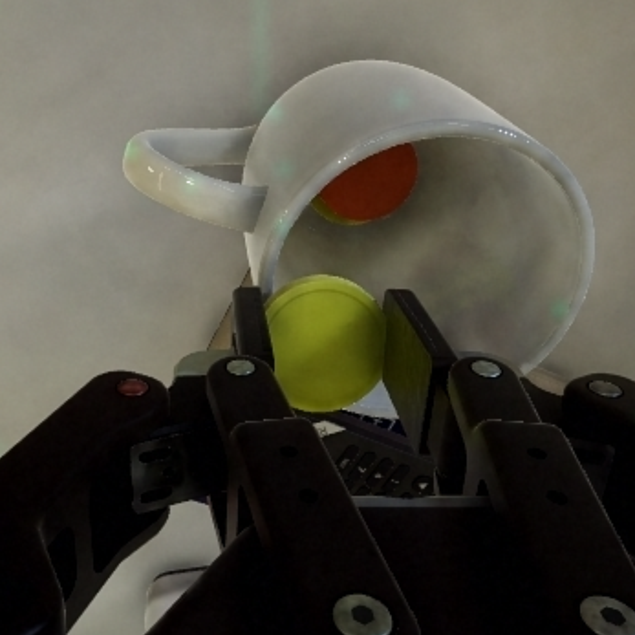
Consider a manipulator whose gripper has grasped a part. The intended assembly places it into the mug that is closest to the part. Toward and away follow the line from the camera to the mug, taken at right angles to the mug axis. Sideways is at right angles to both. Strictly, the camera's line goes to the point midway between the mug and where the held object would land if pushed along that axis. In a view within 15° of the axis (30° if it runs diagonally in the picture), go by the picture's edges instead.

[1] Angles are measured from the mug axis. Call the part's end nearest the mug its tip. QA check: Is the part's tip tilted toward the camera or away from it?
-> The tip is tilted 13° away from the camera.
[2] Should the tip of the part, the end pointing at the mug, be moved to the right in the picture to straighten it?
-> Yes
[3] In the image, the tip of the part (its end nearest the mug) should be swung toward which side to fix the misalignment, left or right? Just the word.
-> right
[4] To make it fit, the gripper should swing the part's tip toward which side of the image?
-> Right
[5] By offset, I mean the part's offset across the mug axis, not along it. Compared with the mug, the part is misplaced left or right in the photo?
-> Left
